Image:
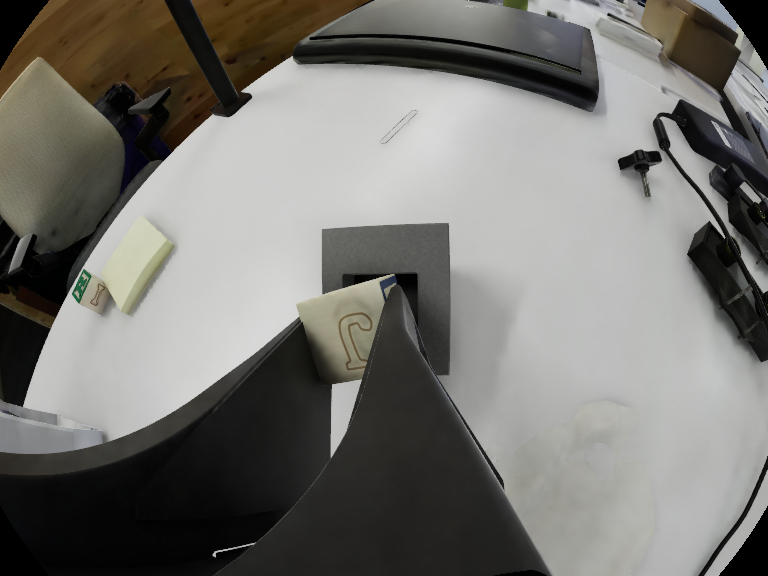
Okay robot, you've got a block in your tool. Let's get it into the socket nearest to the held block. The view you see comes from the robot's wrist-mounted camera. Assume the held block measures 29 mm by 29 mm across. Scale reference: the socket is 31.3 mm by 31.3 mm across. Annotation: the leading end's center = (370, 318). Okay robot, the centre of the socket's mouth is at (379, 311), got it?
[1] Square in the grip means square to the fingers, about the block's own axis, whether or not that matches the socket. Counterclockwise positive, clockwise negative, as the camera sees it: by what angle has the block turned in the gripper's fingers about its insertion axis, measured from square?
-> 2°
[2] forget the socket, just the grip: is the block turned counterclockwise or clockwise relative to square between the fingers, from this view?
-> counterclockwise
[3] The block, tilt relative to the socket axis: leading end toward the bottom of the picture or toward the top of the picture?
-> up
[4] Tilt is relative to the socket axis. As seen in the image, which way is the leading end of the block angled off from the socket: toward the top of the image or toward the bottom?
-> top
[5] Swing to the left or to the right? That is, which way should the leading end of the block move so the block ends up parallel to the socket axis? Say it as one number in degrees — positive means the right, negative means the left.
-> -1
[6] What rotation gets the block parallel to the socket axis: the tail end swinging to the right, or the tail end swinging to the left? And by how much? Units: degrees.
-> right, 1 degree
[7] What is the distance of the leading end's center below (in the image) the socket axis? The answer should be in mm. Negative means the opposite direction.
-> 2
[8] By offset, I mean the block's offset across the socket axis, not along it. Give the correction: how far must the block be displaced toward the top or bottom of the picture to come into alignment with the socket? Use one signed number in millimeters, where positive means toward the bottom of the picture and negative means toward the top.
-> -2 mm
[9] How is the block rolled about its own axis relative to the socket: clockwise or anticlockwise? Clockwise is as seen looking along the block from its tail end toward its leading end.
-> anticlockwise
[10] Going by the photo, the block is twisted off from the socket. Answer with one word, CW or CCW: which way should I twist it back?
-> CW
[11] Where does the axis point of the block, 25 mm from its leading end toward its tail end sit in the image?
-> (351, 334)
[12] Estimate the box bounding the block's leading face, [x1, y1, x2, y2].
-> [327, 273, 415, 358]
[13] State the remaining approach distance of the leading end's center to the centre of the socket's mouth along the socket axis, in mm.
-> Unclear when looking along the axis: about 0 to 12 mm. A look from the side would settle it.
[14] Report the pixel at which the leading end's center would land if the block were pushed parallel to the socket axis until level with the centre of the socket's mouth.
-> (372, 317)
